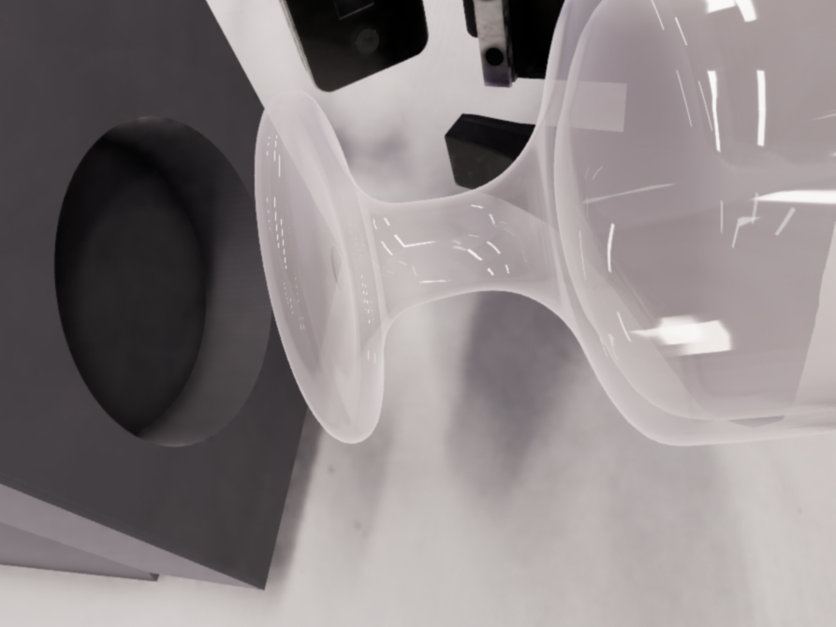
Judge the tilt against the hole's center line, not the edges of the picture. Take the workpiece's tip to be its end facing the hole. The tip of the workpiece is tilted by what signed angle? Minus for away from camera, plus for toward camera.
+10.3°

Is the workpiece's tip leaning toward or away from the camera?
It's leaning toward the camera.

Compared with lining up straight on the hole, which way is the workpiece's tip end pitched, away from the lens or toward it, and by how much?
Toward the lens, 10.3°

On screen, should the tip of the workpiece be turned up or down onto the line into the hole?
up

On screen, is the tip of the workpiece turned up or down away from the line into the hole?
down

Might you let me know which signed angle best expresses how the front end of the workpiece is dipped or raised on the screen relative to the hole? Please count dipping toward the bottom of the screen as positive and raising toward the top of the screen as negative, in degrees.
+6.2°
